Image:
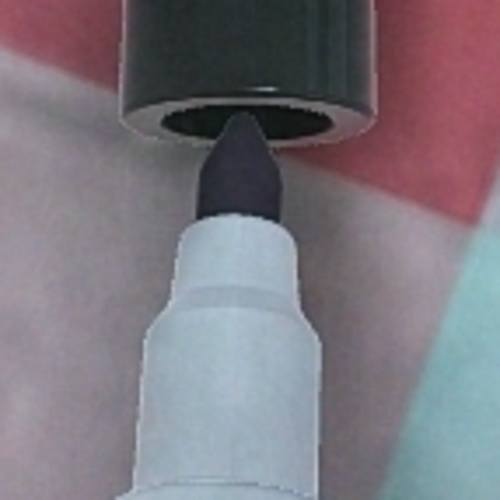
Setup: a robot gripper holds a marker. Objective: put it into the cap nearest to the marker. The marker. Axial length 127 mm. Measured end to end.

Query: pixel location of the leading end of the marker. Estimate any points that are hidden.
(243, 116)

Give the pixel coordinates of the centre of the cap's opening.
(247, 123)

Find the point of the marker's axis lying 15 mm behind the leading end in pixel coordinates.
(232, 342)

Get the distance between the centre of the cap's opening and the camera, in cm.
17.0 cm

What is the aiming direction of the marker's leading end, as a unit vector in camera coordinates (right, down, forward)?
[0.05, -0.95, 0.30]

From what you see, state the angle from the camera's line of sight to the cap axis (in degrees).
78

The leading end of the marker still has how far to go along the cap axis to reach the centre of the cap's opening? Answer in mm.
1 mm

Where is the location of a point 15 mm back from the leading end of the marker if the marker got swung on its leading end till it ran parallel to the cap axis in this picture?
(239, 360)

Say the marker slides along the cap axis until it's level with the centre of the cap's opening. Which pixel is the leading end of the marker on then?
(243, 98)

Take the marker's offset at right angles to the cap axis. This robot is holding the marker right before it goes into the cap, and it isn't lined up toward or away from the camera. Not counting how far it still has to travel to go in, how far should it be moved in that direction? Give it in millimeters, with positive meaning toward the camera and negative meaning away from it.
-7 mm

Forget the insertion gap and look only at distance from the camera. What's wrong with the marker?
Too close to the camera.

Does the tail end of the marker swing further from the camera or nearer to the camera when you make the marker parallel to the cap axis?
Further

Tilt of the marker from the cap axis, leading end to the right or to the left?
Right
